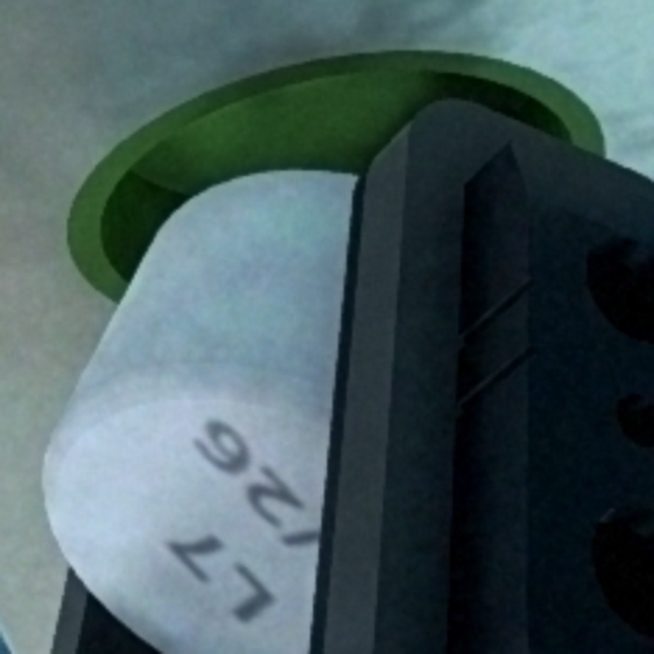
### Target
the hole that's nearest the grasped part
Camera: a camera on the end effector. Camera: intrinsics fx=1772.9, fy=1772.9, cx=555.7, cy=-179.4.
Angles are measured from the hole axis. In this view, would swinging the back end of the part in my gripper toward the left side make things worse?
Yes
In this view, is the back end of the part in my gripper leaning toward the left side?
Yes
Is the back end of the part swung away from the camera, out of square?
No
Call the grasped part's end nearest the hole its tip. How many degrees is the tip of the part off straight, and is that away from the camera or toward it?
19.0°, away from the camera
